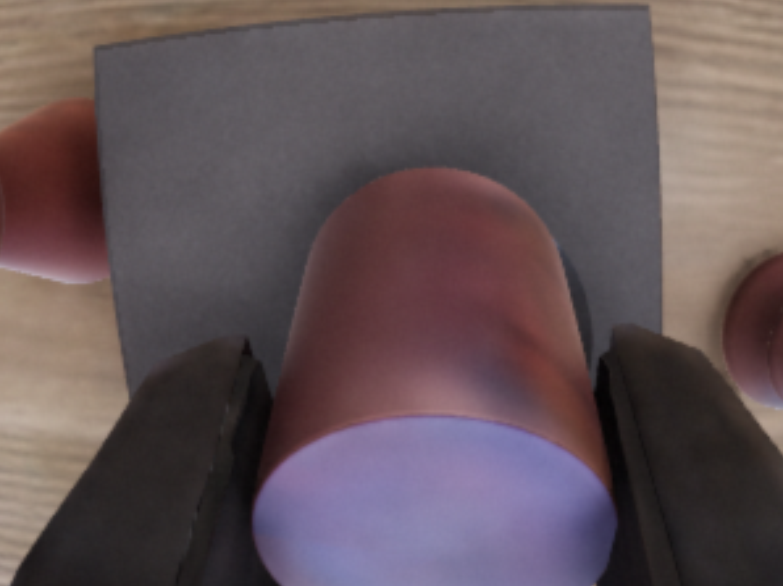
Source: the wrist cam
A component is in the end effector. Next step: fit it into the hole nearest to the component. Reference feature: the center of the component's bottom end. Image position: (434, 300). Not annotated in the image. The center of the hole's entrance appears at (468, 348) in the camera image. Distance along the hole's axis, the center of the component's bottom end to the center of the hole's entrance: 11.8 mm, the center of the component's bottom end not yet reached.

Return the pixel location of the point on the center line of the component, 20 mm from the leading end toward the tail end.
(433, 406)

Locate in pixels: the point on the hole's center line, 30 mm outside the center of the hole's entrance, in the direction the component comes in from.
(485, 420)

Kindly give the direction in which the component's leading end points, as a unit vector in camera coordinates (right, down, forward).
[0.00, -0.54, 0.84]

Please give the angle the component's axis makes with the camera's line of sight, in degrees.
38

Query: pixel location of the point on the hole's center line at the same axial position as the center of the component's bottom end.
(474, 372)

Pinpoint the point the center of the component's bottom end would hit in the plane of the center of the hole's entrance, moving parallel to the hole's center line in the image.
(433, 283)

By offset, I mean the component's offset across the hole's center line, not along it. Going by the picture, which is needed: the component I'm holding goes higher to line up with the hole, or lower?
lower

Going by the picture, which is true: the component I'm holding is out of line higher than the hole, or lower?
higher

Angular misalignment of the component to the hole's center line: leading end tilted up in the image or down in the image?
up

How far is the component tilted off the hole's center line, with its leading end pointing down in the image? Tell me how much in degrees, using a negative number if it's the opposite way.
-26

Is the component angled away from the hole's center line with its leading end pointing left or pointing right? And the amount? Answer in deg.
1 deg right

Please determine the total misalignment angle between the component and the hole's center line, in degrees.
26
